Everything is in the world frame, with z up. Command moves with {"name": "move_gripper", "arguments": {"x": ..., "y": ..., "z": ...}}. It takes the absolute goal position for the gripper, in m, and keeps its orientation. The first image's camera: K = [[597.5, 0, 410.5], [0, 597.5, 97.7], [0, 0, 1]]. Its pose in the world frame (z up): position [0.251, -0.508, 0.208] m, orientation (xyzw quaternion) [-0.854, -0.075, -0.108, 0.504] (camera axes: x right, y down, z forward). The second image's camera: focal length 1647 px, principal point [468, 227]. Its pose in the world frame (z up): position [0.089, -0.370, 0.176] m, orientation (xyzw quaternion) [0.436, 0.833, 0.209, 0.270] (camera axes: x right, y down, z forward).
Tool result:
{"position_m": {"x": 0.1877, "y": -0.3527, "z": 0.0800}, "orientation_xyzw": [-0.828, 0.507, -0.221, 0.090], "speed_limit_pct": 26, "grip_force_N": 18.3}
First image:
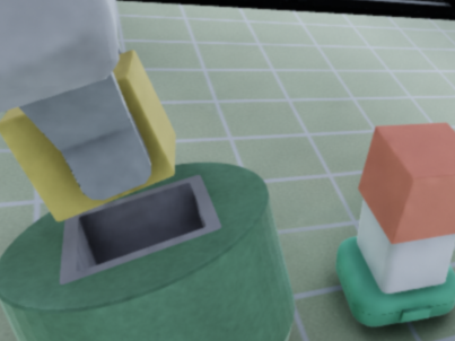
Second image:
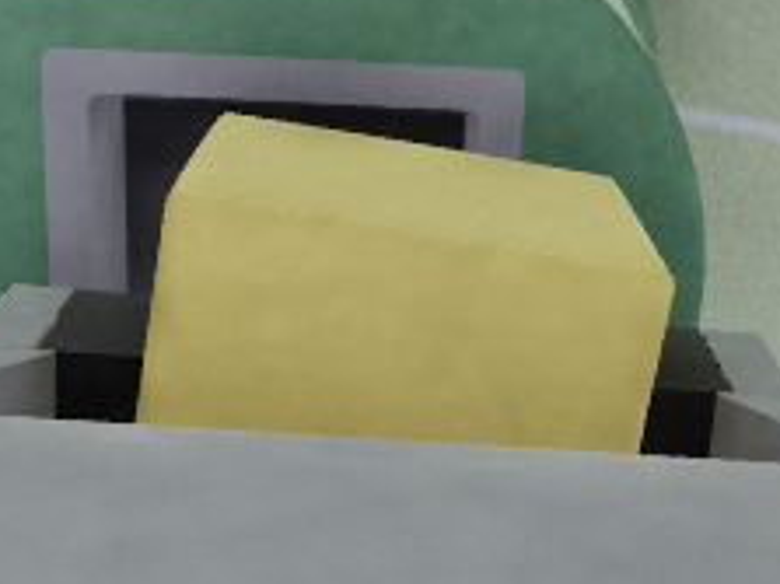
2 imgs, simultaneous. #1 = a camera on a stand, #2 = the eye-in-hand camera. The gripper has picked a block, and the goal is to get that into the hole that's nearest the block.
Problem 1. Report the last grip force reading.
18.3 N
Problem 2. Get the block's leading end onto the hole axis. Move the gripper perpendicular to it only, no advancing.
{"name": "move_gripper", "arguments": {"x": 0.1925, "y": -0.3607, "z": 0.0831}}
